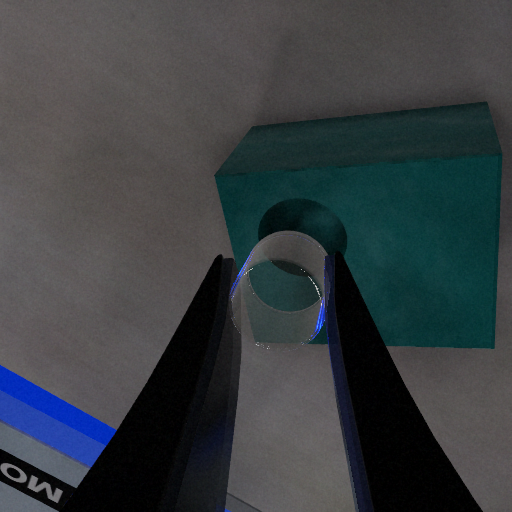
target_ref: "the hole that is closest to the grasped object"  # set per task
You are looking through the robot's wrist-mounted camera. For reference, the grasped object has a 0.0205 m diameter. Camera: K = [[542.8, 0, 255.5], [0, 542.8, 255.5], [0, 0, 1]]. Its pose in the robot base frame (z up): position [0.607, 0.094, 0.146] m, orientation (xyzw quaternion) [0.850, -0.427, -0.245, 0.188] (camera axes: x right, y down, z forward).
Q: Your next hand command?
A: Swing the grasped object's back end 20° away from the camera, pivoting on its leading end. Move the grasped object 6.1 mm towards the camera. Then push it straight in.
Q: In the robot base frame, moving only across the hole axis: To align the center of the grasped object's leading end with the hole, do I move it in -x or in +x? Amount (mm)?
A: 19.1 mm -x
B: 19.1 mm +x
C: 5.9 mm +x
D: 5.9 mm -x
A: C
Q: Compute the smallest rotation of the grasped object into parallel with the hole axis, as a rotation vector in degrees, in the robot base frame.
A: [6, -19, 0]
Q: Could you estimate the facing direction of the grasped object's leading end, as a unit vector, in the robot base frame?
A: [-0.33, -0.10, -0.94]
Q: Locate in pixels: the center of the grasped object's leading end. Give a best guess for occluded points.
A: (288, 272)
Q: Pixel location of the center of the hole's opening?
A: (301, 239)
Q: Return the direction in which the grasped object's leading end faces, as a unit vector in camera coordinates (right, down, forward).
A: [0.15, -0.23, 0.96]
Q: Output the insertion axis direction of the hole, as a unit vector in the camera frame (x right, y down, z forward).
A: [0.26, -0.53, 0.81]
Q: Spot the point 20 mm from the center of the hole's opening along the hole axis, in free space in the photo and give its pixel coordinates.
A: (284, 286)
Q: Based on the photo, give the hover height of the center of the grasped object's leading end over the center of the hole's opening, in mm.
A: 6.4 mm
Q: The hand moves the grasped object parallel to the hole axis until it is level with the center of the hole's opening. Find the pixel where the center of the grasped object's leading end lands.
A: (294, 258)
